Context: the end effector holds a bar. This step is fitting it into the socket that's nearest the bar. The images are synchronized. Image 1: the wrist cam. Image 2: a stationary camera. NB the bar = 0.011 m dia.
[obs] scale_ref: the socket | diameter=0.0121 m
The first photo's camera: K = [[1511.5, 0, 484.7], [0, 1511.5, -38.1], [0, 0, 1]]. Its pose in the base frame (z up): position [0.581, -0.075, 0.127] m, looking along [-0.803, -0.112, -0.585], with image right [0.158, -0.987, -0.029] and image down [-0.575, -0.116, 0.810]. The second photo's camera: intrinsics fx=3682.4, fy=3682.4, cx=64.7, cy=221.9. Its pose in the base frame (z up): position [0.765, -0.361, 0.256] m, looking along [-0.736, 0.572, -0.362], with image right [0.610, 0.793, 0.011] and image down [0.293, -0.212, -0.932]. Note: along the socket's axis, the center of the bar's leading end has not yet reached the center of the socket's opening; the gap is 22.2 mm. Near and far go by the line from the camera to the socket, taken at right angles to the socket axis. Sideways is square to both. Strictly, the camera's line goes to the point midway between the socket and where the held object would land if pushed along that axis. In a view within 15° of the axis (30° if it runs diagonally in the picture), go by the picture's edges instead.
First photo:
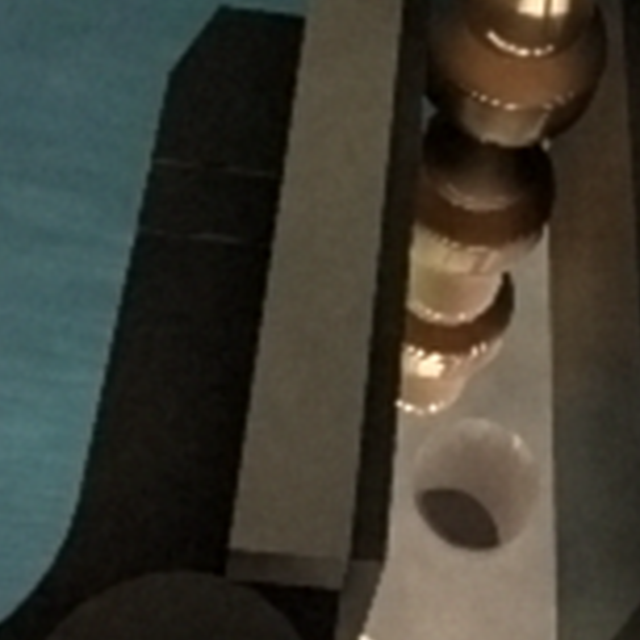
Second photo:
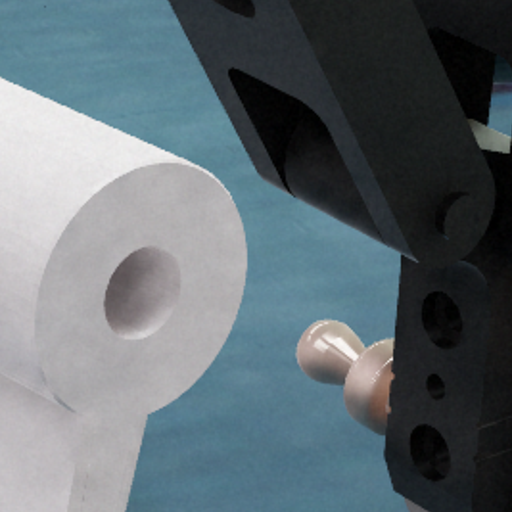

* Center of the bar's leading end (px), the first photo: (416, 379)
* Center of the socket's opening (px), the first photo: (476, 483)
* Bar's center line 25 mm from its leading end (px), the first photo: (460, 225)
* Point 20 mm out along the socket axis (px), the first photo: (513, 411)
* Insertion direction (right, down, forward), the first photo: [-0.16, 0.57, 0.80]
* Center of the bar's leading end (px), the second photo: (312, 342)
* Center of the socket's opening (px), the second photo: (143, 292)
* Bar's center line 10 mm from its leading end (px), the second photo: (368, 375)
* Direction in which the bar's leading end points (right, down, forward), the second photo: [-0.61, -0.36, 0.71]
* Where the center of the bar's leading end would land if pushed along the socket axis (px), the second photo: (195, 286)
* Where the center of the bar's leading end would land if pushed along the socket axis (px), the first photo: (387, 464)
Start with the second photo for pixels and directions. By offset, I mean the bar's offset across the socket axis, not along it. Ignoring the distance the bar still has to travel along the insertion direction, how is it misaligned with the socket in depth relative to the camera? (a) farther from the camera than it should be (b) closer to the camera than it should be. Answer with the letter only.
a
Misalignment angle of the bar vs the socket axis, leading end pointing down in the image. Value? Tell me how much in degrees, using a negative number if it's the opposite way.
-3.4
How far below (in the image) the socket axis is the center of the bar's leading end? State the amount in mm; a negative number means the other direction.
-4
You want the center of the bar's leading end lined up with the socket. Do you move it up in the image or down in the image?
Down
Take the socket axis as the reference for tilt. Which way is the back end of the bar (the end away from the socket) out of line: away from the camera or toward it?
Away from the camera
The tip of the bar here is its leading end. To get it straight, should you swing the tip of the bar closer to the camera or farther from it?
farther
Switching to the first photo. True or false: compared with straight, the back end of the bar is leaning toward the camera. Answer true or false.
false
